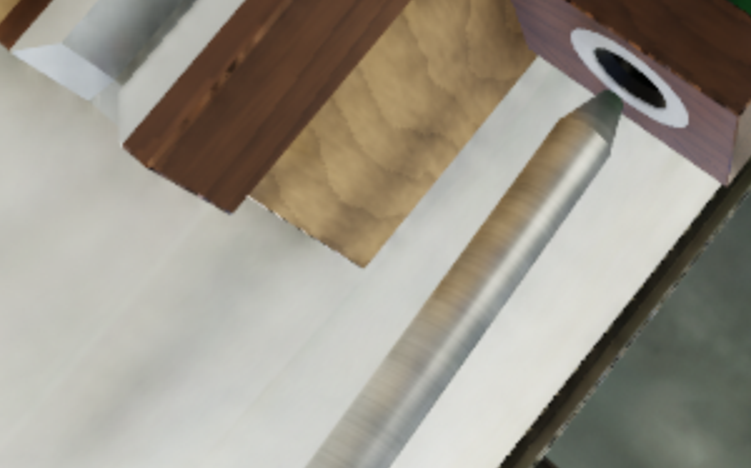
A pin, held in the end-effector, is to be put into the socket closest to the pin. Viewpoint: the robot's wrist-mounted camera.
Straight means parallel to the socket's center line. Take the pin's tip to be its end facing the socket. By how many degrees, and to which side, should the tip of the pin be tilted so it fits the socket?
3° to the right
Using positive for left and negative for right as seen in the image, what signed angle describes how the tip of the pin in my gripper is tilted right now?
3°
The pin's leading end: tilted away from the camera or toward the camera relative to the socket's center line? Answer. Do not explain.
away
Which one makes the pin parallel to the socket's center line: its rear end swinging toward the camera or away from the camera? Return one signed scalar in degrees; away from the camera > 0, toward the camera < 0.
10
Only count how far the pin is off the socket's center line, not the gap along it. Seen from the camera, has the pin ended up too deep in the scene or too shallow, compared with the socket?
Too deep
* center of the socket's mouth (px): [630, 78]
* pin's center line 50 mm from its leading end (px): [409, 381]
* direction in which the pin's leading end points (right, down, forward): [0.56, -0.79, 0.24]
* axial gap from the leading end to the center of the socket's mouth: 3 mm
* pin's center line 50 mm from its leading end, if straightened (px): [393, 367]
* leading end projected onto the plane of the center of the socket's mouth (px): [626, 81]
